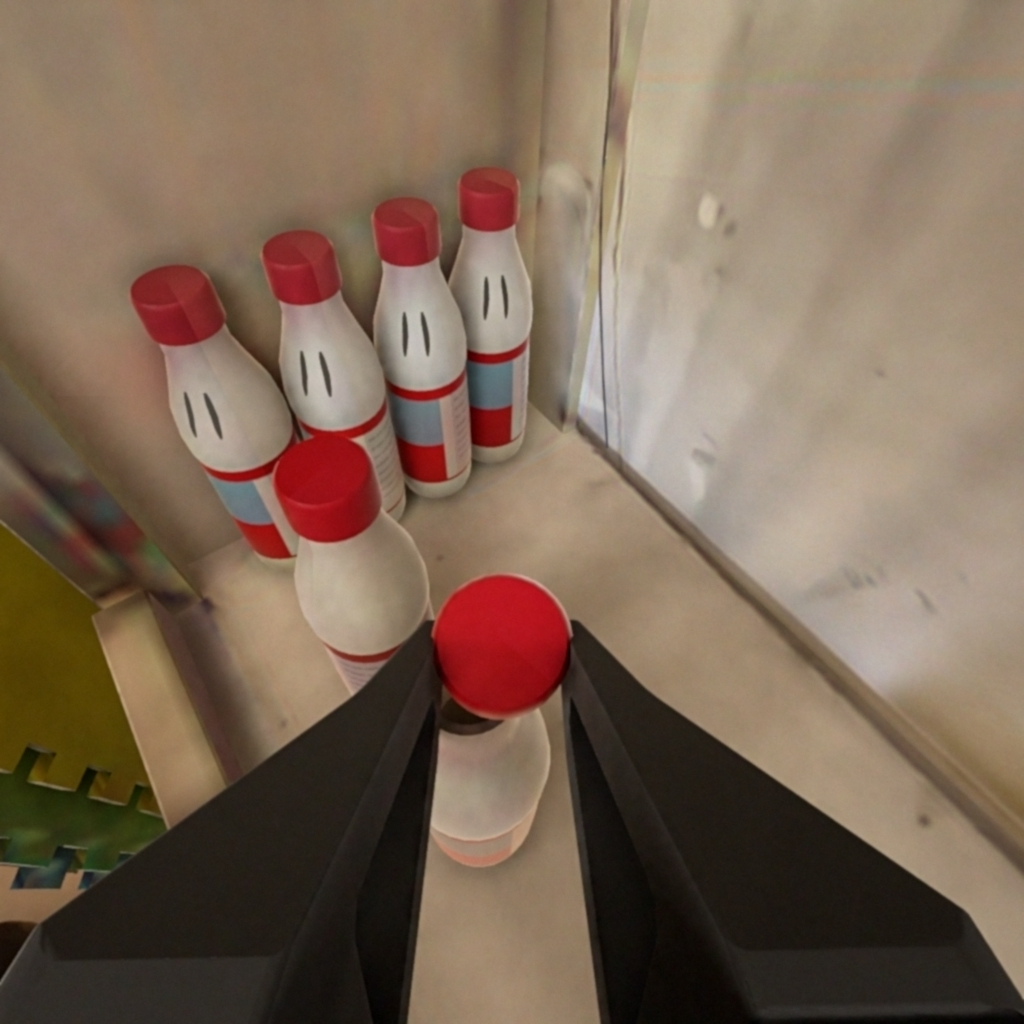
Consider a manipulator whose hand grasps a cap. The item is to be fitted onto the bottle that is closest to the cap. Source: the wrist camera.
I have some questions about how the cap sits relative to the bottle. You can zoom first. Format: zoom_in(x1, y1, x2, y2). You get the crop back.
zoom_in(410, 560, 670, 820)
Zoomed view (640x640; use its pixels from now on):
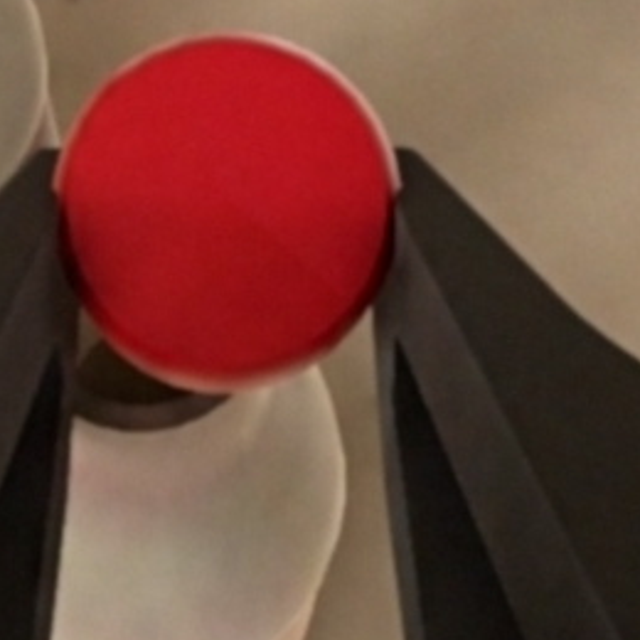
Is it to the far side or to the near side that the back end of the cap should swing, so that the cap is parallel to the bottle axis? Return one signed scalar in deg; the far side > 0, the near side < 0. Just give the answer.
15
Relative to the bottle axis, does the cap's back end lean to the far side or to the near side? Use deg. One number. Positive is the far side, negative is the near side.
-15
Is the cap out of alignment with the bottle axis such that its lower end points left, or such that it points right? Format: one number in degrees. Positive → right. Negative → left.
1
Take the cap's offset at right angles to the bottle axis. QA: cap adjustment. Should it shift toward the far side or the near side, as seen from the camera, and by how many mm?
Near side, 4 mm
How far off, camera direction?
4 mm too far from the camera.
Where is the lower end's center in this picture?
[226, 224]
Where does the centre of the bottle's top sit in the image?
[144, 296]
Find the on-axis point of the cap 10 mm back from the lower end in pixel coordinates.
[226, 205]
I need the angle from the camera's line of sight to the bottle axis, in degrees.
20
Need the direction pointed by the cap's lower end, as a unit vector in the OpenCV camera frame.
[-0.02, 0.35, 0.94]
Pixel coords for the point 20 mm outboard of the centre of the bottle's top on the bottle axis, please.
[134, 193]
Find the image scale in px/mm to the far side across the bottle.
12.2
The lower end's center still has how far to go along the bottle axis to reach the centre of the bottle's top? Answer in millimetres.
5 mm
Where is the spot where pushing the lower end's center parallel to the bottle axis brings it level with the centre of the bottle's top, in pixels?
[225, 249]
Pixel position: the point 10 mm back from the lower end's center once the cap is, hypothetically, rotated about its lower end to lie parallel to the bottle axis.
[227, 170]
